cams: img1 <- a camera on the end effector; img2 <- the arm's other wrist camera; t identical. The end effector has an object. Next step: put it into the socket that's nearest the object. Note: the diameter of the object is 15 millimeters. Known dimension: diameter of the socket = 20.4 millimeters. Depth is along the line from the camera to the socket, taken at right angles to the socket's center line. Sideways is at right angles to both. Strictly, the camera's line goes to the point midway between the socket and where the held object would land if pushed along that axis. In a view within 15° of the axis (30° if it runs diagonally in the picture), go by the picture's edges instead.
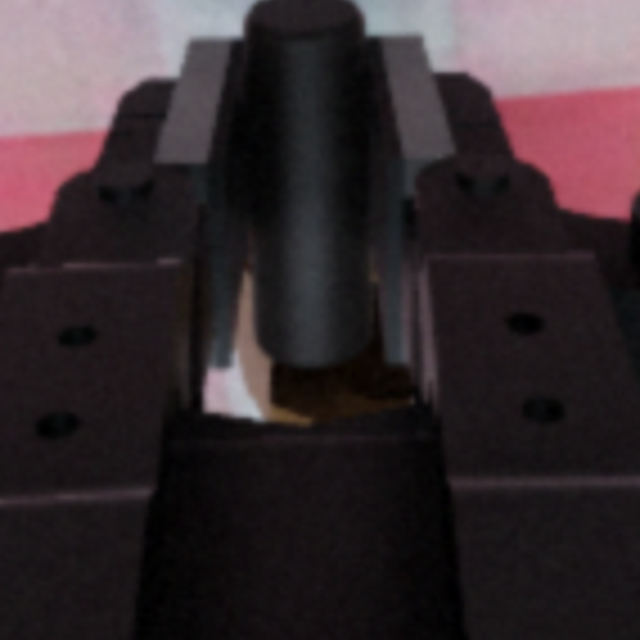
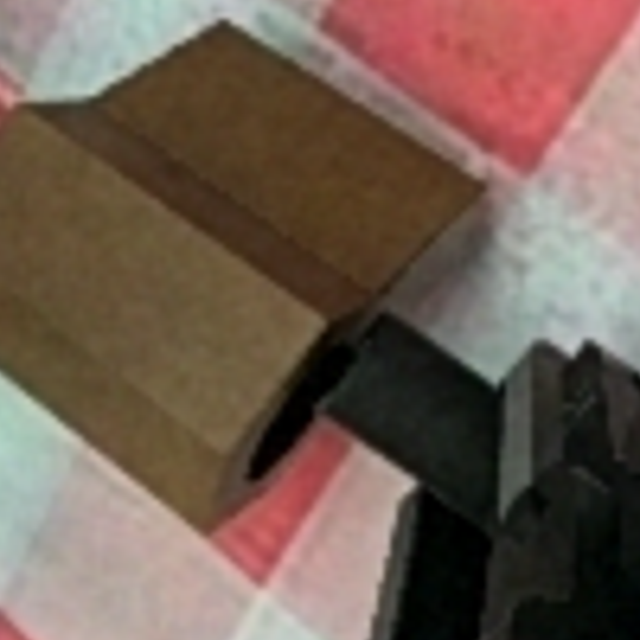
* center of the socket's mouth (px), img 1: x=395, y=331
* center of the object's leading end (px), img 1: x=313, y=330
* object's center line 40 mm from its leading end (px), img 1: x=304, y=31
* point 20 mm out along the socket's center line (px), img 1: x=376, y=218
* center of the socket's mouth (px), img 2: x=299, y=412
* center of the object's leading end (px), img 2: x=351, y=358
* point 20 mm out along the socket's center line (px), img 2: x=434, y=512
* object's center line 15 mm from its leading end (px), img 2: x=455, y=432
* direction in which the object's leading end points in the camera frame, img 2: [-0.82, -0.58, 0.01]
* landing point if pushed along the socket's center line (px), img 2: x=335, y=346
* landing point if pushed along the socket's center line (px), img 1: x=316, y=343
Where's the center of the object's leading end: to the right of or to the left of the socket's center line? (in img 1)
left
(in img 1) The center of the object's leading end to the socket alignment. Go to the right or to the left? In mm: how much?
right, 10.0 mm
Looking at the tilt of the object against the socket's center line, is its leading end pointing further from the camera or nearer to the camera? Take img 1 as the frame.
nearer
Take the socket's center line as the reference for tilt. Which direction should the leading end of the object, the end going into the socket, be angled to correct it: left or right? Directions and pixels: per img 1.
right
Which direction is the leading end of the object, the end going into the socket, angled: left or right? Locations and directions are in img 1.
left
